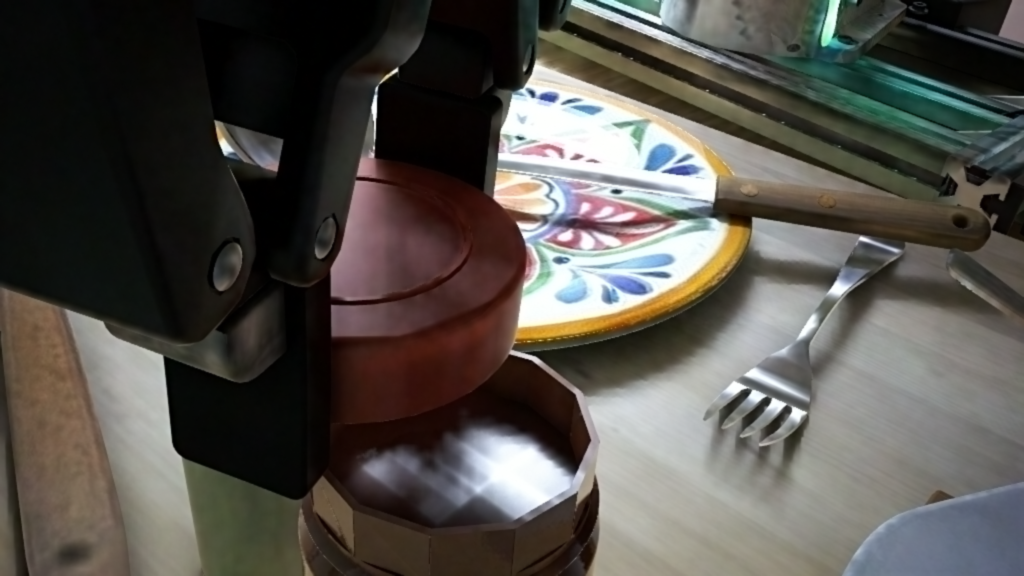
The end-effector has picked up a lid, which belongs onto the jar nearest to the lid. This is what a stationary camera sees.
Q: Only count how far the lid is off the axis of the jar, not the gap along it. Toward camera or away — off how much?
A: 8.3 mm away from the camera.
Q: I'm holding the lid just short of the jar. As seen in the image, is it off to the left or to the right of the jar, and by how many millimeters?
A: To the left, 17.1 mm
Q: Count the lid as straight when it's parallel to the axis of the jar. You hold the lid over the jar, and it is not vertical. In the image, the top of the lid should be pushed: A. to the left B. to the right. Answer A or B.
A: A
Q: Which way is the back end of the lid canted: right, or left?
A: It's canted right.
